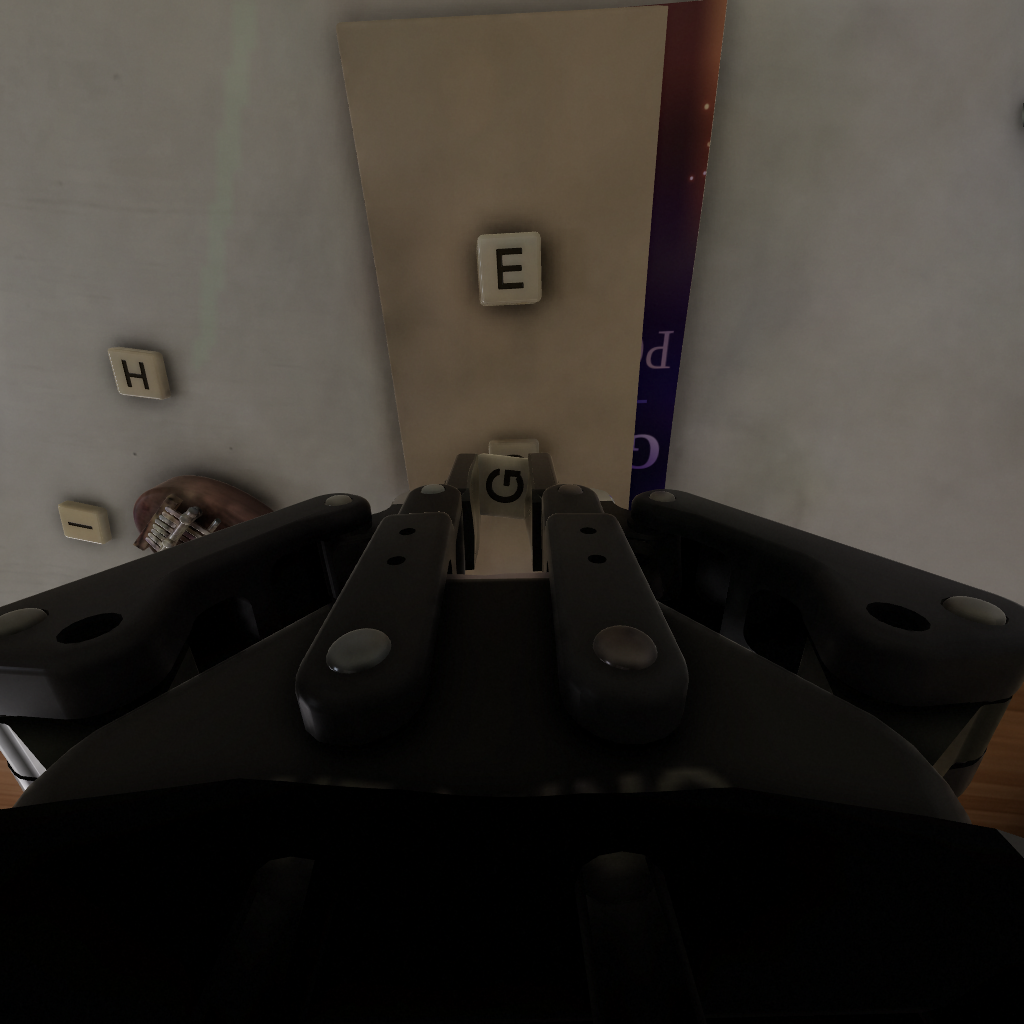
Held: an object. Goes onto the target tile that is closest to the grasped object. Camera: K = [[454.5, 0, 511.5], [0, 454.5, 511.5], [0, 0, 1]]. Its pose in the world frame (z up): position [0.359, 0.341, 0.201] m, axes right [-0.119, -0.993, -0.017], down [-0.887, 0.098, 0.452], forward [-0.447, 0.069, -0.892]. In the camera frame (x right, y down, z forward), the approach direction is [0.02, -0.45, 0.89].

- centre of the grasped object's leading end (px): (505, 486)
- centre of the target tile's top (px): (514, 466)
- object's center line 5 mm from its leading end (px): (504, 487)
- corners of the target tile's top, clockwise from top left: (487, 442), (539, 441), (539, 488), (490, 489)
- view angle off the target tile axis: 21°
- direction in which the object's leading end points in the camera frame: [0.00, -0.14, 0.99]
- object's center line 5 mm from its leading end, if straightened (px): (504, 492)
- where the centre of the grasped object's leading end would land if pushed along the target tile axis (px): (507, 454)

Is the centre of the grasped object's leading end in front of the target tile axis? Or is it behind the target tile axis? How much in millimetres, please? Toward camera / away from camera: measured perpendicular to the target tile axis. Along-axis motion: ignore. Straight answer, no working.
in front, 4.6 mm

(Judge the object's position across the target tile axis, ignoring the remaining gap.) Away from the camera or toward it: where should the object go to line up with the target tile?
Away from it

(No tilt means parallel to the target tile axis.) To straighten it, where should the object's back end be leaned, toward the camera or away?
It should be leaned away from the camera.

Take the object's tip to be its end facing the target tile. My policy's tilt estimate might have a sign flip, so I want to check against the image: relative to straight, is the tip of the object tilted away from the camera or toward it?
The tip is tilted away from the camera.

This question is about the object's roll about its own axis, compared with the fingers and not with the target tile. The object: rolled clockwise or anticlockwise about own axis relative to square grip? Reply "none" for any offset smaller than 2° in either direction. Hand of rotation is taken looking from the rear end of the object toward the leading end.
clockwise

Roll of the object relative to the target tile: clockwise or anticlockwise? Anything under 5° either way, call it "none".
clockwise

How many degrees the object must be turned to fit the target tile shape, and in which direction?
8° counterclockwise

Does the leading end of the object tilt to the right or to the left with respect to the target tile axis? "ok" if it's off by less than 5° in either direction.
ok

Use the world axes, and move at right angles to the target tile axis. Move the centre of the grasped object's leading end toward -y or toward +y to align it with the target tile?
-y

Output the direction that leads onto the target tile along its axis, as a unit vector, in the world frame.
[0.00, 0.00, -1.00]

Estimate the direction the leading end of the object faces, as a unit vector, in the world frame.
[-0.32, 0.06, -0.95]

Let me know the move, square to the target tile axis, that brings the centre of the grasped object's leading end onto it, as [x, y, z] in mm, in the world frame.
[-5.0, -2.0, 0.0]
